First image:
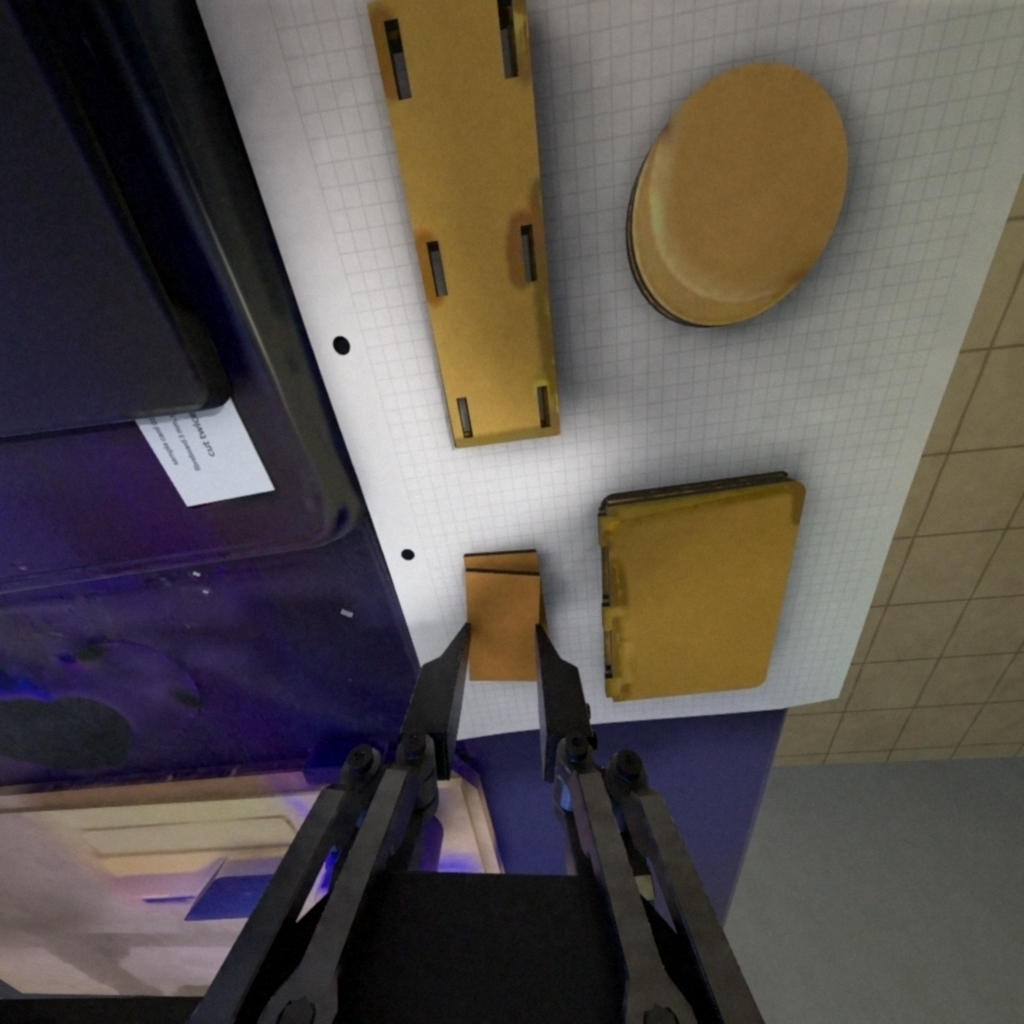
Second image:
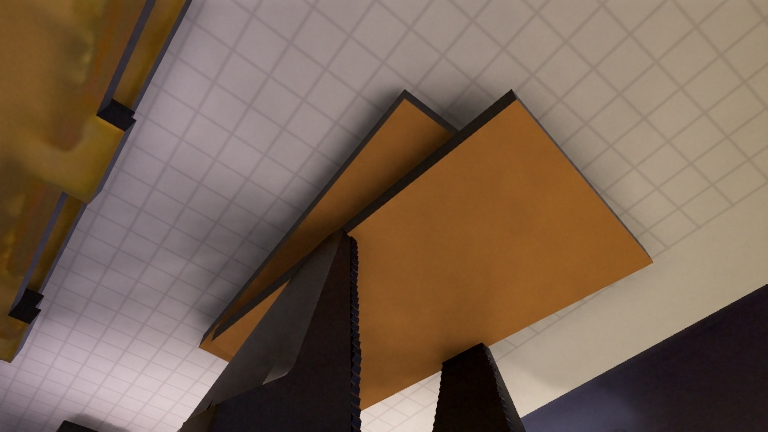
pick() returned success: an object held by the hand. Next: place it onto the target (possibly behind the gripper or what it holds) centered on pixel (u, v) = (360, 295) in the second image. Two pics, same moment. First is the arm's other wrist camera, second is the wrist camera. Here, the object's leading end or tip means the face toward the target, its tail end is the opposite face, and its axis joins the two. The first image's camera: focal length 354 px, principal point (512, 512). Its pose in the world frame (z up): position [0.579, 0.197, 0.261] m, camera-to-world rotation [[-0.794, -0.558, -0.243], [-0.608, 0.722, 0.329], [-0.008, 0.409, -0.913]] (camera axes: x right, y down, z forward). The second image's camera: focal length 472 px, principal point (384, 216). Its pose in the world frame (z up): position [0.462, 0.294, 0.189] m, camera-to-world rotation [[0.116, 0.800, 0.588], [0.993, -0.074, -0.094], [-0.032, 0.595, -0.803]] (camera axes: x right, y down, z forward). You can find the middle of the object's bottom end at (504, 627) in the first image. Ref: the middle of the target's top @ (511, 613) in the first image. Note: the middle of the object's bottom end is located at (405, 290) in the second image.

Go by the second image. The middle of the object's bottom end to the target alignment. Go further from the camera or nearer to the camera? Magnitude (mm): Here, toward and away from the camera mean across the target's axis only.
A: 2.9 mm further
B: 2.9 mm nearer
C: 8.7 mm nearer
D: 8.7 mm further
A
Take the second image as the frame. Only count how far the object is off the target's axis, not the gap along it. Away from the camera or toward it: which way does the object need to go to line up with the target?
away
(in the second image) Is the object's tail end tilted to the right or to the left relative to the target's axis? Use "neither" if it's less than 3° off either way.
neither
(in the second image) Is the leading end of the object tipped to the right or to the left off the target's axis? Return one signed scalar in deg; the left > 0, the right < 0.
0
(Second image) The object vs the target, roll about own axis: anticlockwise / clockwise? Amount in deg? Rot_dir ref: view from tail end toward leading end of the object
Clockwise, 8°
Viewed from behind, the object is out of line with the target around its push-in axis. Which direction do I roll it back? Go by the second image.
Counterclockwise
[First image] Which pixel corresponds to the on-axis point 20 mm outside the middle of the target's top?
(510, 647)
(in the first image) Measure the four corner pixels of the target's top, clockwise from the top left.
(462, 557), (541, 549), (552, 661), (485, 666)
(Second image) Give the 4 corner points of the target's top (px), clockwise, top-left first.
(409, 93), (582, 233), (332, 412), (185, 345)
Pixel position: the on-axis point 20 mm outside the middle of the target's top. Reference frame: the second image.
(349, 410)
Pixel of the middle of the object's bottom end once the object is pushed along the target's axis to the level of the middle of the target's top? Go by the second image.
(405, 285)
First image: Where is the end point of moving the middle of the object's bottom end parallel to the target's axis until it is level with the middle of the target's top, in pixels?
(504, 625)
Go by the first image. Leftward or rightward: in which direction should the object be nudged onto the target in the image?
Rightward
